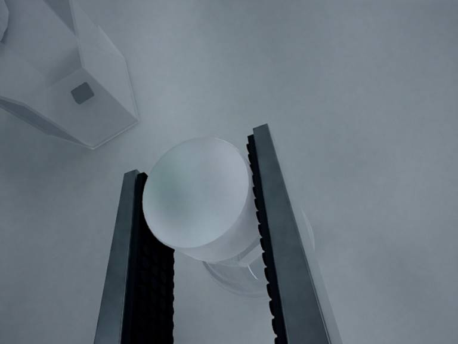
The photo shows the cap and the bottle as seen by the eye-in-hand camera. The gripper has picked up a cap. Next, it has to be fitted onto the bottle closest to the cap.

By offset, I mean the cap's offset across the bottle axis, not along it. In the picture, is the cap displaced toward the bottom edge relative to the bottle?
No
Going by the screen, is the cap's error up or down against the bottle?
The error is up on the screen.
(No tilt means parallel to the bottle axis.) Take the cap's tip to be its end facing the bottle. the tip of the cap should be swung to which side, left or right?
left
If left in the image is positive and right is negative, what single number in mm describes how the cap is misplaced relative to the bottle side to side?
+1.8 mm
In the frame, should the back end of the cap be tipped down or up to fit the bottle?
down
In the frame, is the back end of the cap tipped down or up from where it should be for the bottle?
up
